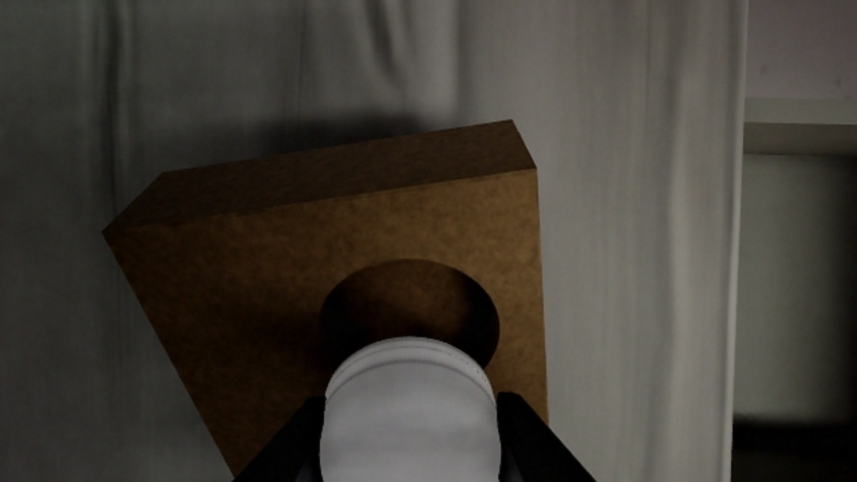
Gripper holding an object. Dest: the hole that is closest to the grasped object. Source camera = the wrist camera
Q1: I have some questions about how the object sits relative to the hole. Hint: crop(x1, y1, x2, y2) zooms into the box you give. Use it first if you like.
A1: crop(260, 102, 640, 482)
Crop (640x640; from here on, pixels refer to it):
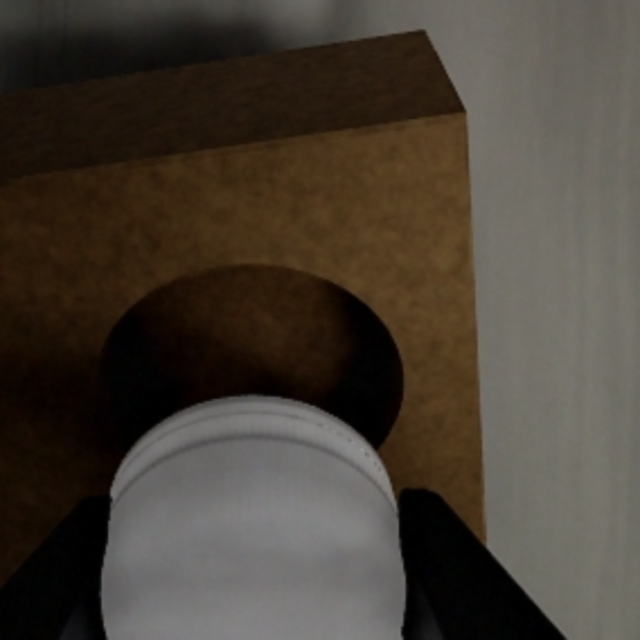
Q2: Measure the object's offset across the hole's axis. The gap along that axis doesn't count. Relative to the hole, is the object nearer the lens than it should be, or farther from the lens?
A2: Farther
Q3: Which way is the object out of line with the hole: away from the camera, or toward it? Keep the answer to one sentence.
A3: It is out of line away from the camera.
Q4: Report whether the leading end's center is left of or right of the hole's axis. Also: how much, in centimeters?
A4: 0.0 cm
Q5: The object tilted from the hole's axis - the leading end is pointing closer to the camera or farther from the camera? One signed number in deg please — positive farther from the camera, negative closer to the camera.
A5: 7
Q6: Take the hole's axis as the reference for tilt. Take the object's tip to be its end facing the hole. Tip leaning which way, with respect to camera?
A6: Away from the camera.
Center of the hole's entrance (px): (250, 393)
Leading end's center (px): (251, 512)
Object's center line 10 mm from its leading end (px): (251, 579)
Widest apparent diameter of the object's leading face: 284 px
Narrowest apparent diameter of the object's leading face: 221 px
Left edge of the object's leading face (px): (109, 513)
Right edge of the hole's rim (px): (403, 394)
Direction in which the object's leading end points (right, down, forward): [-0.03, -0.41, 0.91]
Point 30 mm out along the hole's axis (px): (248, 620)
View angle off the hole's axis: 41°
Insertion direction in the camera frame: [-0.02, -0.51, 0.86]
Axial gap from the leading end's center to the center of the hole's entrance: 0.9 cm
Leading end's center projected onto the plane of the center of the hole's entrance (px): (252, 456)
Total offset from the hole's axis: 1.0 cm
